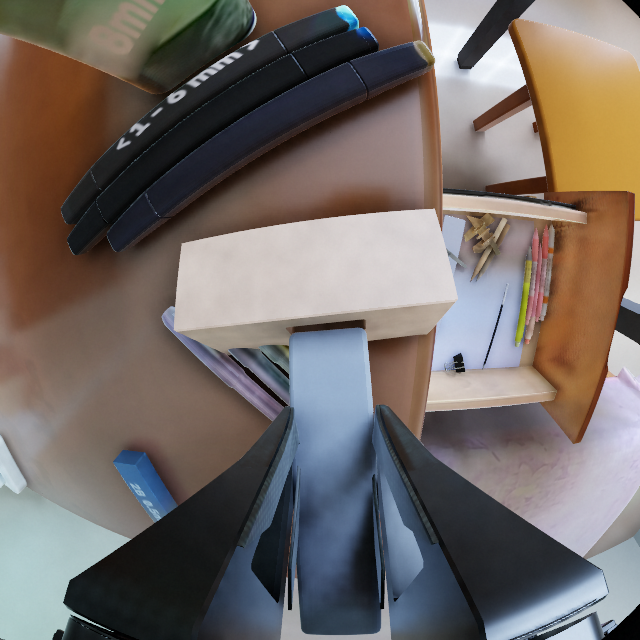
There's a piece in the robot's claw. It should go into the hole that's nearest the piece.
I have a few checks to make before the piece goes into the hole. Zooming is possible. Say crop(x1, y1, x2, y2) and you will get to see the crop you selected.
crop(130, 220, 500, 590)
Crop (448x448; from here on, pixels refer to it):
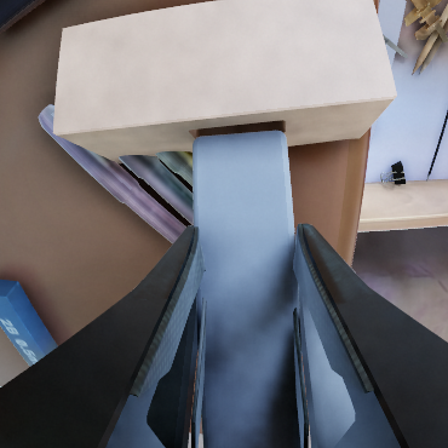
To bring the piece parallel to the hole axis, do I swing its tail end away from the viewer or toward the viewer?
Away
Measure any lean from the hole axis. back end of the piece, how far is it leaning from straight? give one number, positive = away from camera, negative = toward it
-6°
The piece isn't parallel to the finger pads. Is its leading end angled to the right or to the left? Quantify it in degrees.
Left, 2 degrees
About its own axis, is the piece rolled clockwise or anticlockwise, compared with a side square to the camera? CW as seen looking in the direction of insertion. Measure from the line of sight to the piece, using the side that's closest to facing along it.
Anticlockwise
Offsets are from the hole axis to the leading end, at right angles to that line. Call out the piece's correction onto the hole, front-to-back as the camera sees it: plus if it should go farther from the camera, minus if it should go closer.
-2.3 mm
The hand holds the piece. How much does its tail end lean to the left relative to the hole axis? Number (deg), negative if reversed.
2
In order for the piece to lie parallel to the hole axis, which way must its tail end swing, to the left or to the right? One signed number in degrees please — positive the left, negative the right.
-2
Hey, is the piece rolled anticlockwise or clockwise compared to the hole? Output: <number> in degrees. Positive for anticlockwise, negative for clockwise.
-1
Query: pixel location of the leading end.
(240,140)
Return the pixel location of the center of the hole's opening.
(238,131)
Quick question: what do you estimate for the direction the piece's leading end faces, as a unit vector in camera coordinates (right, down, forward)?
[-0.04, -0.92, 0.38]
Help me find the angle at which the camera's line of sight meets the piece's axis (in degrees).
71 degrees
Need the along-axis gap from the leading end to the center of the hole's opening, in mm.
1.9 mm
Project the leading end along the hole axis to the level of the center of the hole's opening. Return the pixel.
(239,133)
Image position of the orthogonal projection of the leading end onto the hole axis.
(239,138)
